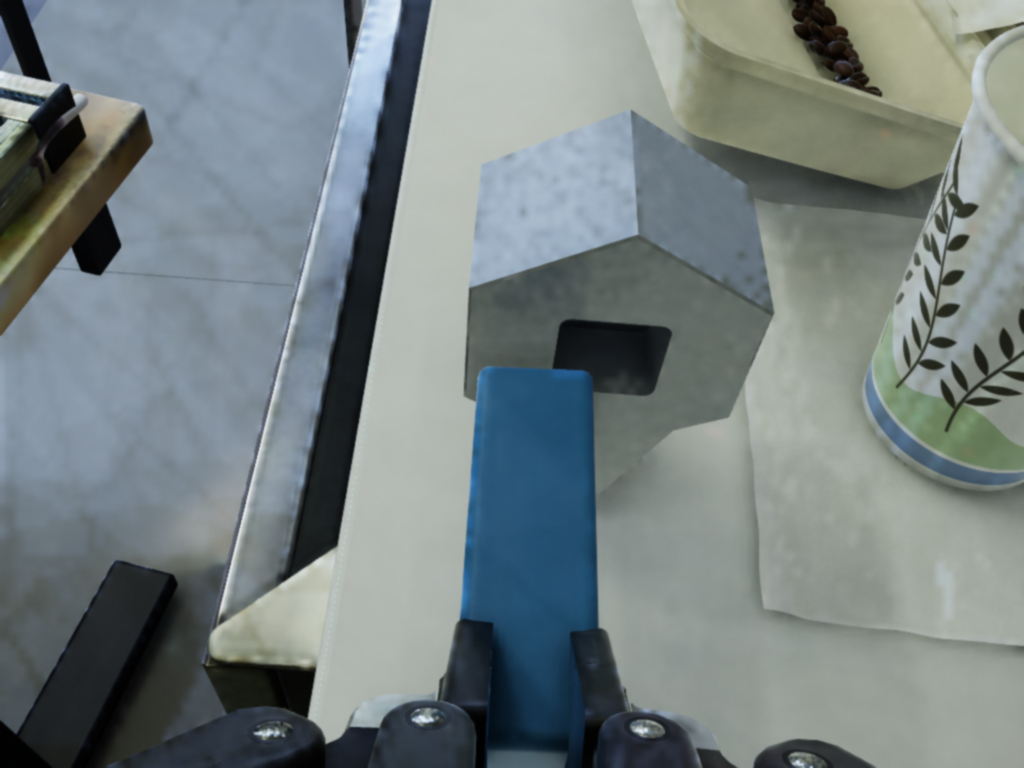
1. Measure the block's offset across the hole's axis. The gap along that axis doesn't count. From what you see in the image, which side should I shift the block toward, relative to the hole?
The right
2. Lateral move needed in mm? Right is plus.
17 mm
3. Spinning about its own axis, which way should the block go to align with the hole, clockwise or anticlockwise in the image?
It should go clockwise.
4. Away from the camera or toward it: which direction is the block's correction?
Away from the camera.
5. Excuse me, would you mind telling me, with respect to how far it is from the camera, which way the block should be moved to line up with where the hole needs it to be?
Farther from the camera
